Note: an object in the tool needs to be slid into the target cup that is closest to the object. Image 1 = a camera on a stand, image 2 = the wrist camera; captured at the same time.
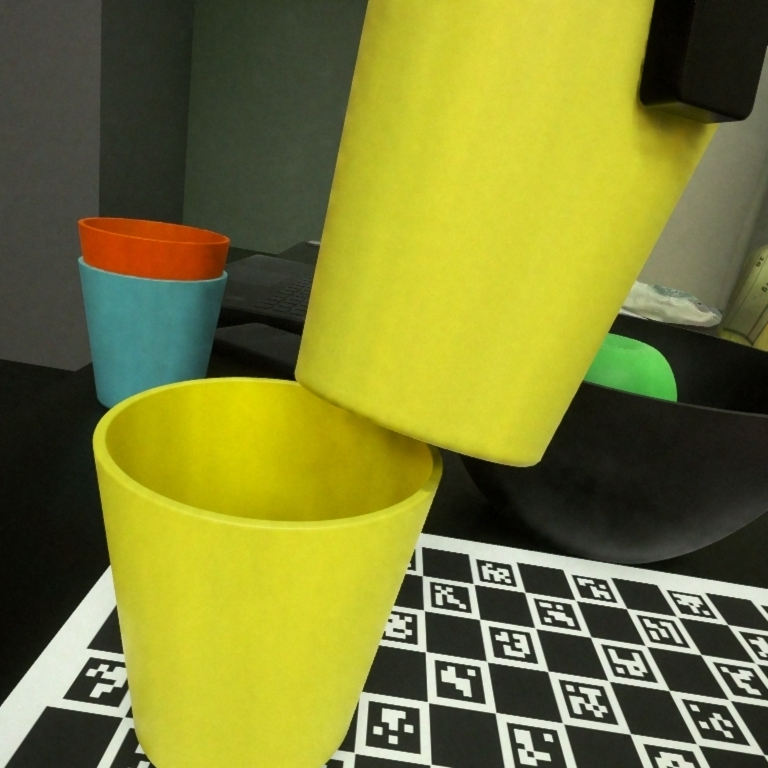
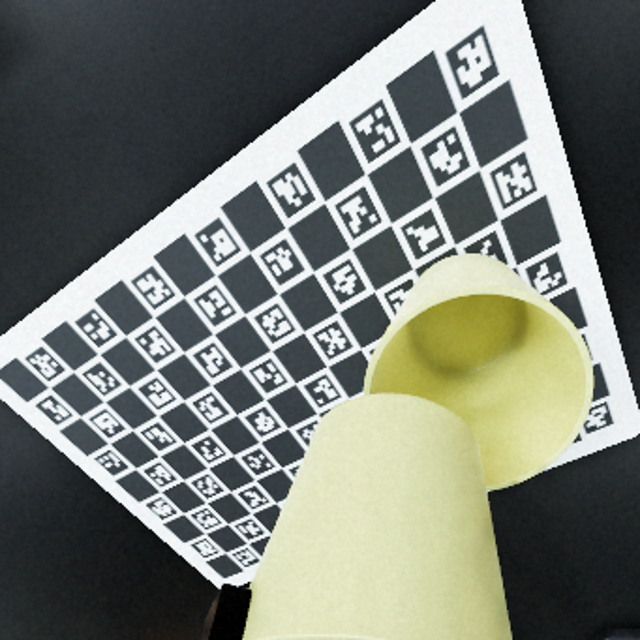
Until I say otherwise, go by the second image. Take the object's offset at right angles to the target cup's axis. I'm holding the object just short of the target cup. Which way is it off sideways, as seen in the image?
Left.
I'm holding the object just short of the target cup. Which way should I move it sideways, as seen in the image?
Right.
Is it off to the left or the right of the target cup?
left
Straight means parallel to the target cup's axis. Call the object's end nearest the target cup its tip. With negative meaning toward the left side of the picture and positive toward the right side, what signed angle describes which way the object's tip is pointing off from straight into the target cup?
+3°
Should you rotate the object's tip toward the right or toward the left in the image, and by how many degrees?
Toward the left, 3°
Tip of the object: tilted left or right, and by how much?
Right by 3°
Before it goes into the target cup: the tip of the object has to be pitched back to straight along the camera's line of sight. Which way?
Away from the lens
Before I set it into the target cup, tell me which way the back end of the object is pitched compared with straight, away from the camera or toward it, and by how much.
Away from the camera by 17°
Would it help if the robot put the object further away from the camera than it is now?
No
